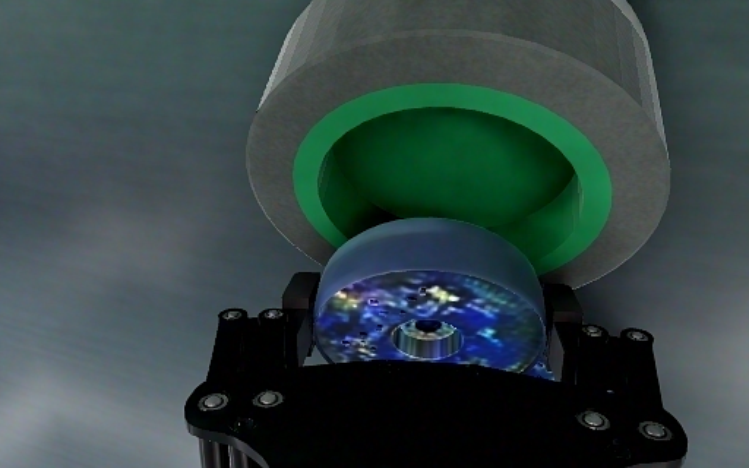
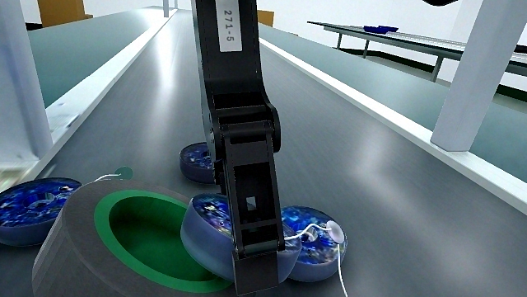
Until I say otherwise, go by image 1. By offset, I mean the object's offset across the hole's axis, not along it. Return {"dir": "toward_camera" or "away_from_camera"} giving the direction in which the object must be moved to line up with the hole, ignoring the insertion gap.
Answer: {"dir": "toward_camera"}
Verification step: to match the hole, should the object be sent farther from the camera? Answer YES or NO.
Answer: NO
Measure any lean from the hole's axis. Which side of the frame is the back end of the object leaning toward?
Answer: Right
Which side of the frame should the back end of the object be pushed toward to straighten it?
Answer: Left
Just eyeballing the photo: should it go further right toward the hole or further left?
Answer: It should go further right.
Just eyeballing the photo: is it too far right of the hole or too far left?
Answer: It's too far left.
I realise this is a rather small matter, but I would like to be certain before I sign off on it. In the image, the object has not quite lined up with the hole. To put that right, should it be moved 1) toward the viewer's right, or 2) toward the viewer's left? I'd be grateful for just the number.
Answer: 1
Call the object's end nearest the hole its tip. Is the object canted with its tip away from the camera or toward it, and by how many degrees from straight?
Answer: Tip away from the camera, 7°
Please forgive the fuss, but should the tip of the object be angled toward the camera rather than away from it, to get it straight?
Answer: Yes
